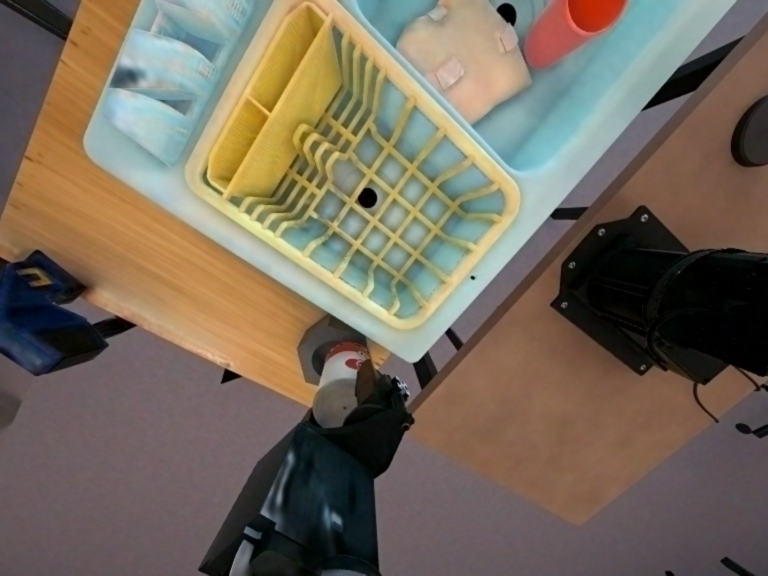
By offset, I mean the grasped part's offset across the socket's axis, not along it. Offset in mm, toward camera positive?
9.3 mm
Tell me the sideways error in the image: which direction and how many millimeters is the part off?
Right, 13.9 mm
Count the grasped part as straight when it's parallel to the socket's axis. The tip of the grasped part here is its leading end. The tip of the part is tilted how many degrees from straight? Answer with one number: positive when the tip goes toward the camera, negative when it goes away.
-4°
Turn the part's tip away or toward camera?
toward
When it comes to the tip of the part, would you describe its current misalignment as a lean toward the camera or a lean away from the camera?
Away
